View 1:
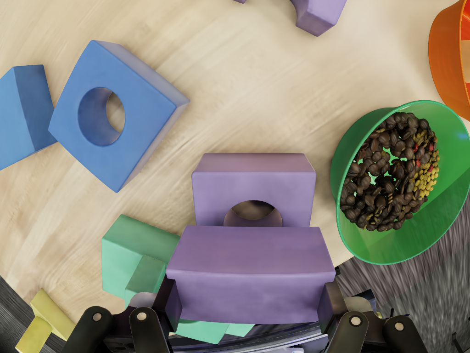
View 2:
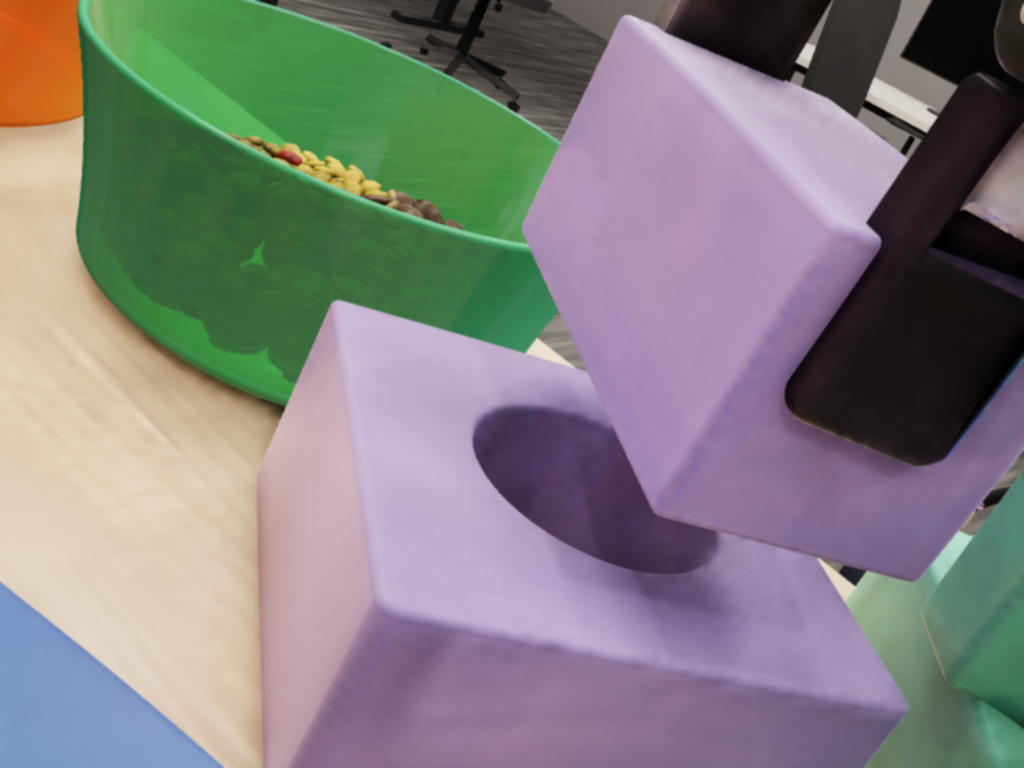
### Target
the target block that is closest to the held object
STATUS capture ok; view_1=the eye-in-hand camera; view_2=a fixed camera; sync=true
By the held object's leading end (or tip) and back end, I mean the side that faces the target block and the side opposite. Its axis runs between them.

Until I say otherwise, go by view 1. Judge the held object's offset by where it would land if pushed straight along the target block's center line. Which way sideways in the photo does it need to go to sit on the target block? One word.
right
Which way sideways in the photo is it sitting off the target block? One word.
left
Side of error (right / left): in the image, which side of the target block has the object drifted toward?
Left
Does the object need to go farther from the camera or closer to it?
Closer to the camera, by 5 mm.
